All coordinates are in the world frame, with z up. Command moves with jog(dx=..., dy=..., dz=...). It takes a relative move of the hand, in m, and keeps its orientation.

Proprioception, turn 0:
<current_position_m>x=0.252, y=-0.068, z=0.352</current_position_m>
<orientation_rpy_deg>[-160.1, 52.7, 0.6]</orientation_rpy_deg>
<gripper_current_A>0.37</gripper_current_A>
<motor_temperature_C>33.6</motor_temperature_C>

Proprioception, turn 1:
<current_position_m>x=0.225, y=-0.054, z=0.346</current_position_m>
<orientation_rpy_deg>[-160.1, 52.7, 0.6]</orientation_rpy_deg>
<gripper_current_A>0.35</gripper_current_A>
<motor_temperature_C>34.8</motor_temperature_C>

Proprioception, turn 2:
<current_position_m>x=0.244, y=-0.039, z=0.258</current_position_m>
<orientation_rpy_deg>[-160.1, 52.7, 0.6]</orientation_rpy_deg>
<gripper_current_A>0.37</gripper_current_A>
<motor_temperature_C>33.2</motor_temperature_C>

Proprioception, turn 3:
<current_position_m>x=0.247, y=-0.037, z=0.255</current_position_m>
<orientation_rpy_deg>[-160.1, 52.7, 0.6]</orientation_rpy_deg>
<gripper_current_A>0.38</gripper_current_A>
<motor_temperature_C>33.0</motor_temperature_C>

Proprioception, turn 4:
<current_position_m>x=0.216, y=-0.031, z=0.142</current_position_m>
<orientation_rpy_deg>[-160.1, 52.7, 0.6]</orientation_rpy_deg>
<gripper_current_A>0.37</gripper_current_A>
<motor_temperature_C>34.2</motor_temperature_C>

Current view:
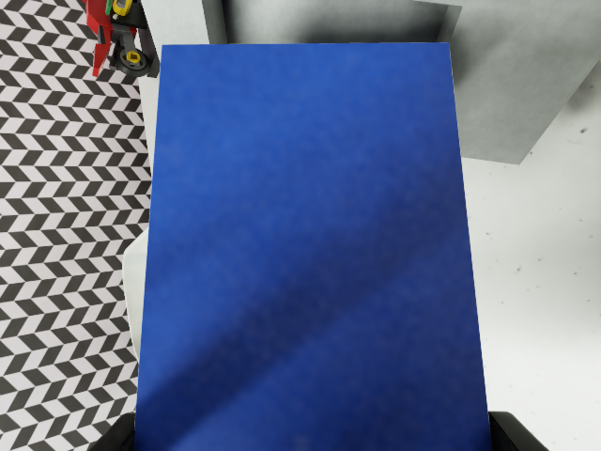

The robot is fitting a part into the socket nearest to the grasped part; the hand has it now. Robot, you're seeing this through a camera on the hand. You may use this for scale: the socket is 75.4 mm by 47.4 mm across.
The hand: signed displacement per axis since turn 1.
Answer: x=-0.009, y=0.023, z=-0.204
